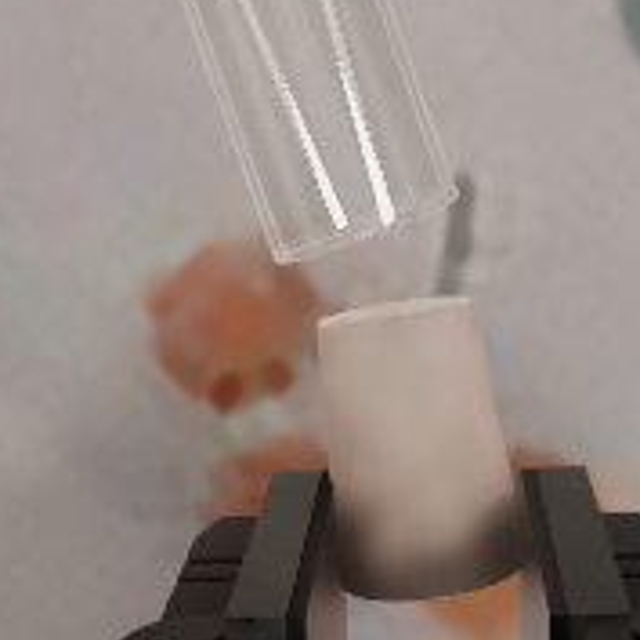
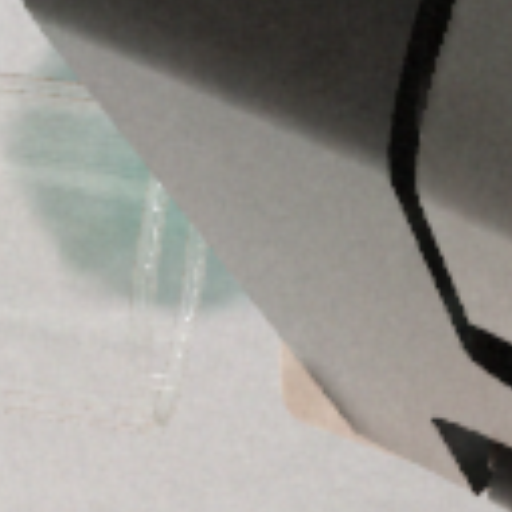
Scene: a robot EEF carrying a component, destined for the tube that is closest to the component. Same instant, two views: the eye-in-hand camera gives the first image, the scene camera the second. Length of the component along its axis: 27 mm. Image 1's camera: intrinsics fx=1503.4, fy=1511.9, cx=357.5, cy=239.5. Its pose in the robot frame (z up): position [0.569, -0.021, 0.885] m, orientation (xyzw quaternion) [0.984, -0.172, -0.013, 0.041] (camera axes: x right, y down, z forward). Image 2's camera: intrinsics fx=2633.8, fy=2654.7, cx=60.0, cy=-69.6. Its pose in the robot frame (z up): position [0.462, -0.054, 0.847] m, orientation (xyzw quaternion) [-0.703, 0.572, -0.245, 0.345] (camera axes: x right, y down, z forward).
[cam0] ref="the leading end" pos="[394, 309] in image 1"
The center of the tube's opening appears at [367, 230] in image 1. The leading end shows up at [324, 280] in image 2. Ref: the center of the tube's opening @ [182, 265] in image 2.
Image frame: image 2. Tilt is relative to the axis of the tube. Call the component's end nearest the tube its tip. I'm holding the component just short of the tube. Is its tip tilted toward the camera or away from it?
Away from the camera.

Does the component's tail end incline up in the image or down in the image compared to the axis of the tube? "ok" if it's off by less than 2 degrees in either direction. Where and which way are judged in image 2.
Down

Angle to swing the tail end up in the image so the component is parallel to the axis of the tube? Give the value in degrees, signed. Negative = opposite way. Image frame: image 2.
+7
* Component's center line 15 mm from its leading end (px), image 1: [416, 456]
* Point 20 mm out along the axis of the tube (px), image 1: [434, 416]
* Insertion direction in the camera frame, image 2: [-0.97, -0.11, 0.21]
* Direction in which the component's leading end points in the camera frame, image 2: [-0.91, -0.21, 0.36]
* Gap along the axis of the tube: 8.3 mm
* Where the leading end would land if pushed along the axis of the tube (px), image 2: [181, 260]
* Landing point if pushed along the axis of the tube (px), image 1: [366, 231]
